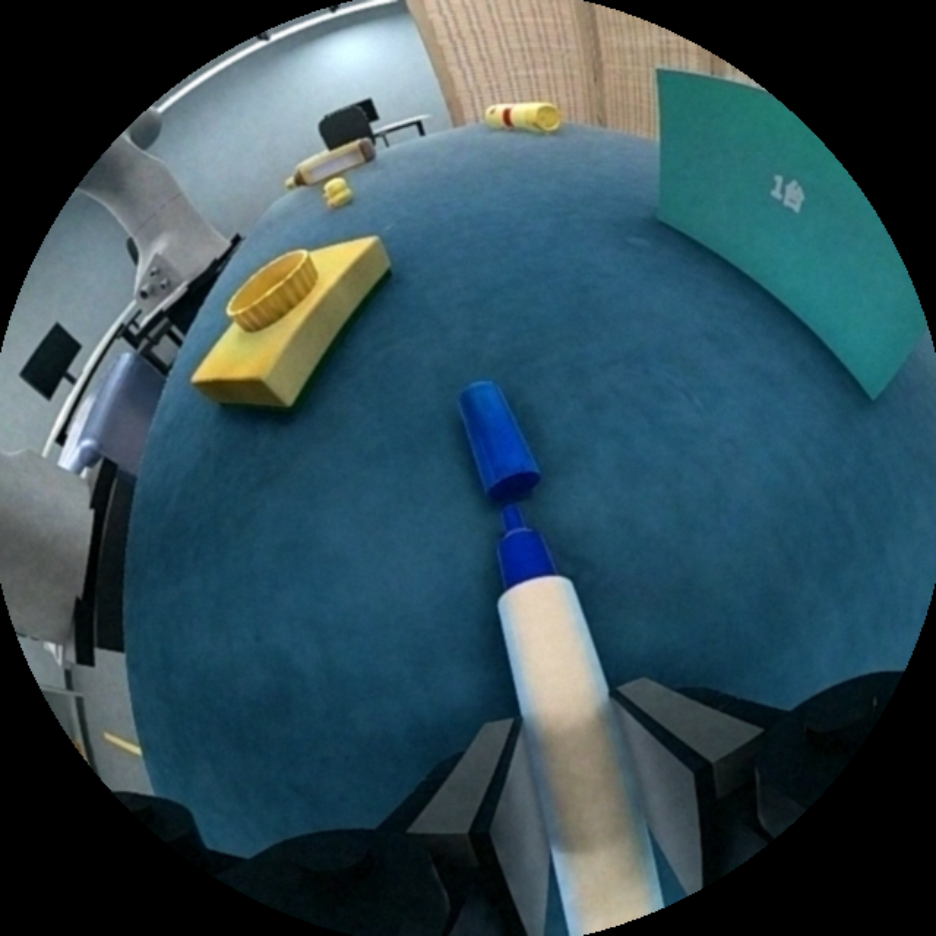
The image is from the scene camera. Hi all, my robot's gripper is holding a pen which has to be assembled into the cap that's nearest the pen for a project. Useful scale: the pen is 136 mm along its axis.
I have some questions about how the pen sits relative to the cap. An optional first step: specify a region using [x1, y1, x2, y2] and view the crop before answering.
[410, 450, 640, 680]
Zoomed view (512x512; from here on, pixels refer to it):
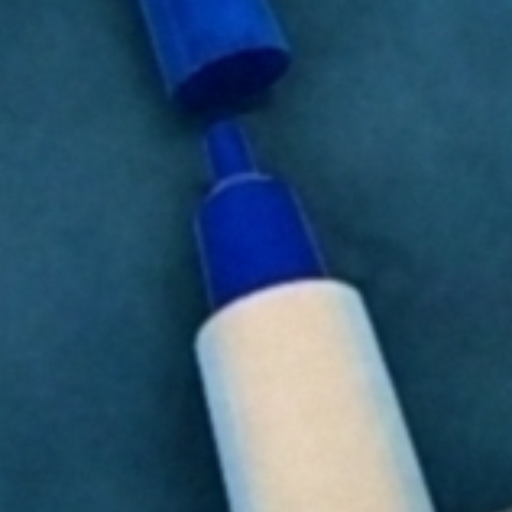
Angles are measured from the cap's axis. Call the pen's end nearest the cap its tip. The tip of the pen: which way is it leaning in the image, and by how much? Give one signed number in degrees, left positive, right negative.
-2°
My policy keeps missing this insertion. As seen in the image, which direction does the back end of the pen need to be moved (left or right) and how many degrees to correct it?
Right, 2 degrees
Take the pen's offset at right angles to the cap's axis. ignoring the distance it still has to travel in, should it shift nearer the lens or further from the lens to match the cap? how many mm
further from the lens, 2.5 mm
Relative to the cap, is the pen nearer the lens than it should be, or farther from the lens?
Nearer
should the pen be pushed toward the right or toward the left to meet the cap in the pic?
toward the right
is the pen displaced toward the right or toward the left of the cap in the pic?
toward the left
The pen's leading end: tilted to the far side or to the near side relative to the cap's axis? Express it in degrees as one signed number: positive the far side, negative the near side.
20
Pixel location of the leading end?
(222, 133)
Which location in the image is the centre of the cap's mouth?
(232, 81)
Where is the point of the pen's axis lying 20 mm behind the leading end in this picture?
(272, 301)
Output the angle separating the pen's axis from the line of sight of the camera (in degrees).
51
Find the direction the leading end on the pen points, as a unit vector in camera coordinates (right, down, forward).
[-0.14, -0.65, 0.74]
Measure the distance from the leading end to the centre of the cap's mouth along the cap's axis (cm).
0.63
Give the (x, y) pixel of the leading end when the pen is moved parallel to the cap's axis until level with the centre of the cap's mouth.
(204, 81)
